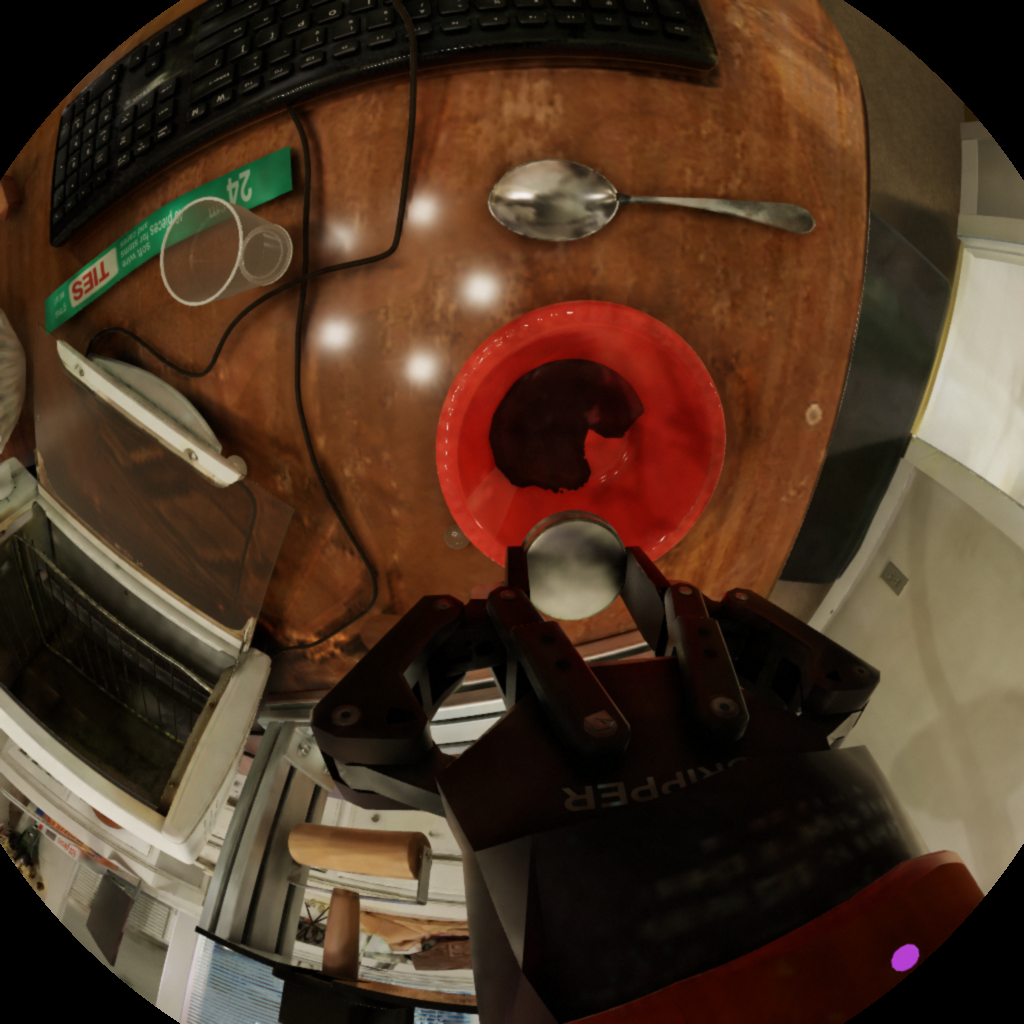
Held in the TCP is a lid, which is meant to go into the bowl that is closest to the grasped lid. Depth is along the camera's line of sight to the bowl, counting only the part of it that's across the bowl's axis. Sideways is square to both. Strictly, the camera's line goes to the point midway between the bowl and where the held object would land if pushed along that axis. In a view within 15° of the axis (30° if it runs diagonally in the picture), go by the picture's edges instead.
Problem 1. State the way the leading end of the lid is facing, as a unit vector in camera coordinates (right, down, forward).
[-0.03, -0.21, 0.98]
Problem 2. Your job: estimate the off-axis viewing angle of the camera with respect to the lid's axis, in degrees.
21 degrees
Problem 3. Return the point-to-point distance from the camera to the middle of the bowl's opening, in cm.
19.9 cm
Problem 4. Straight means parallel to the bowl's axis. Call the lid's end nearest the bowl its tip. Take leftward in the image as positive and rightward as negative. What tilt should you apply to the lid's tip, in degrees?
-7°
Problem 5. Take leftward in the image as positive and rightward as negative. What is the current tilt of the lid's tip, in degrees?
7°
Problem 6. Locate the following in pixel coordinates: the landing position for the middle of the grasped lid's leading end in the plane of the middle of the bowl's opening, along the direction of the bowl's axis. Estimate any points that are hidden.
x=560, y=514
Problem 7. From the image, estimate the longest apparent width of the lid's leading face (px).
109 px
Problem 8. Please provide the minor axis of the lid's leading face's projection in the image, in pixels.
100 px
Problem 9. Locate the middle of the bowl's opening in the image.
x=591, y=462
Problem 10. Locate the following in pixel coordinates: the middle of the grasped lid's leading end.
x=571, y=563
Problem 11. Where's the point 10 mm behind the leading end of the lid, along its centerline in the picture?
x=575, y=571
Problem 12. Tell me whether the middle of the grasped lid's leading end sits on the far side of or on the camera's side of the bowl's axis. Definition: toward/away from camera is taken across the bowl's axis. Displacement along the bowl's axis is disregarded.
Far side
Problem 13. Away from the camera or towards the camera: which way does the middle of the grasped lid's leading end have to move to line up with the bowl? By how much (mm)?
Towards, 21.8 mm
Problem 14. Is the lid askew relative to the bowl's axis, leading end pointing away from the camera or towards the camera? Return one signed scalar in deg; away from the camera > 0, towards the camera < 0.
16
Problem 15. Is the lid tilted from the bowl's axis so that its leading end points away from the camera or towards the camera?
Away
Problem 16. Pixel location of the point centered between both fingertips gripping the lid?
x=572, y=566
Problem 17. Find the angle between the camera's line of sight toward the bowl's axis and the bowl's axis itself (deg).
25 degrees
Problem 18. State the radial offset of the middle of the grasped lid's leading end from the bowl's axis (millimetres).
31.3 mm
